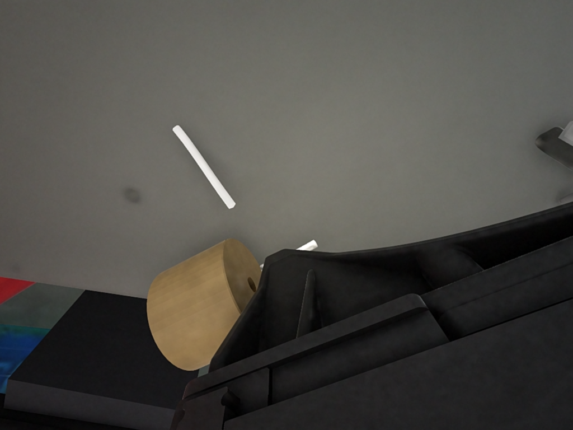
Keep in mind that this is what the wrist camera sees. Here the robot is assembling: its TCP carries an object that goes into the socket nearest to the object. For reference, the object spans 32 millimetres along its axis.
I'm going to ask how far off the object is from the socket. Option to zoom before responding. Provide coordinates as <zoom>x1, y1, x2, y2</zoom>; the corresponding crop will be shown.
<zoom>220, 230, 320, 330</zoom>
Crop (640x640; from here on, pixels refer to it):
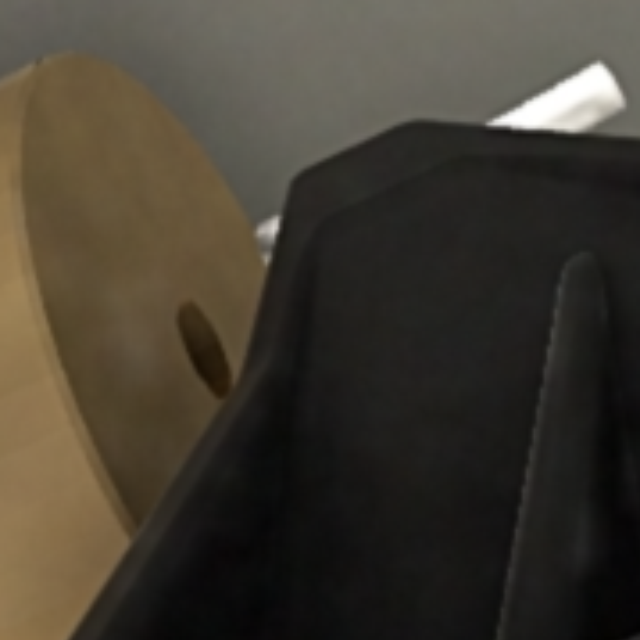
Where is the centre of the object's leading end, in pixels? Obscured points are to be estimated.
[266, 248]
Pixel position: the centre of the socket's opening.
[204, 348]
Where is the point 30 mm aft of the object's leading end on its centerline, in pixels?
[595, 94]
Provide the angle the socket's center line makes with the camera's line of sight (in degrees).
70 deg
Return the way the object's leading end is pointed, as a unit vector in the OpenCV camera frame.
[-0.87, 0.44, 0.23]
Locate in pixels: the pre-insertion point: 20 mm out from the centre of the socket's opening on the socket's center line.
[425, 243]
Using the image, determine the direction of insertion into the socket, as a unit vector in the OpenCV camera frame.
[-0.89, 0.45, 0.13]
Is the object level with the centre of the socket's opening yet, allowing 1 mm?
No
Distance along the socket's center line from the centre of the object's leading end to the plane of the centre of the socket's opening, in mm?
7.5 mm
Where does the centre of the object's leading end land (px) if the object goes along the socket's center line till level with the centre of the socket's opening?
[186, 286]
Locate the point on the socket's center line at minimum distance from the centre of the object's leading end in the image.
[286, 309]
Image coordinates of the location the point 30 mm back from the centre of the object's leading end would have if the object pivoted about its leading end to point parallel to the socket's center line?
[598, 87]
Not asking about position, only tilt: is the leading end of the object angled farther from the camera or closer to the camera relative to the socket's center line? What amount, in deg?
Farther, 6 deg
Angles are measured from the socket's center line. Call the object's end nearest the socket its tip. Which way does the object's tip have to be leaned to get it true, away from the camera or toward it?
Toward
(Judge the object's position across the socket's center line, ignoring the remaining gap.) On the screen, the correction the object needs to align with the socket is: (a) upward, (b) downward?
(b) downward
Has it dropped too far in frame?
No
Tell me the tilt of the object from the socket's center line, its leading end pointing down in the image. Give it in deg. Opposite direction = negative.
-1
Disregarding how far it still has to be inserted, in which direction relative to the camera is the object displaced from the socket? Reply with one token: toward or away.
away
